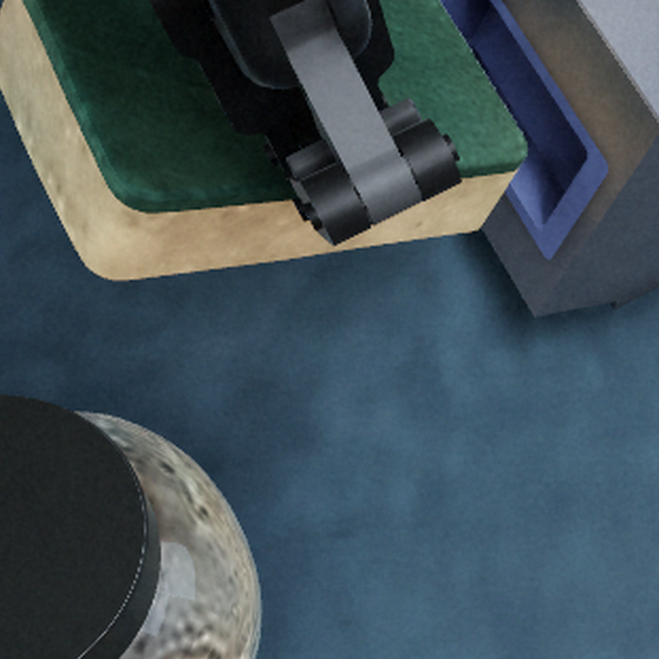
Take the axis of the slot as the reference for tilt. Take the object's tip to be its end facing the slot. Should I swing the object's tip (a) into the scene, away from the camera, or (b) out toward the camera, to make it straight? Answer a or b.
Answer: b
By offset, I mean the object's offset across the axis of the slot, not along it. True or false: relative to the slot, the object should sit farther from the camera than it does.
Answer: True
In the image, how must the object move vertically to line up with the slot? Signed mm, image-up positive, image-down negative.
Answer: -1.4 mm
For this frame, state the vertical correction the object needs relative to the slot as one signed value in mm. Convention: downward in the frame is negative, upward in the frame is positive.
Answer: -1.4 mm
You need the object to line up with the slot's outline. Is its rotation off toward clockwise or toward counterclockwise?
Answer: It's off toward clockwise.
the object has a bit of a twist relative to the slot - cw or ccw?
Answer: cw
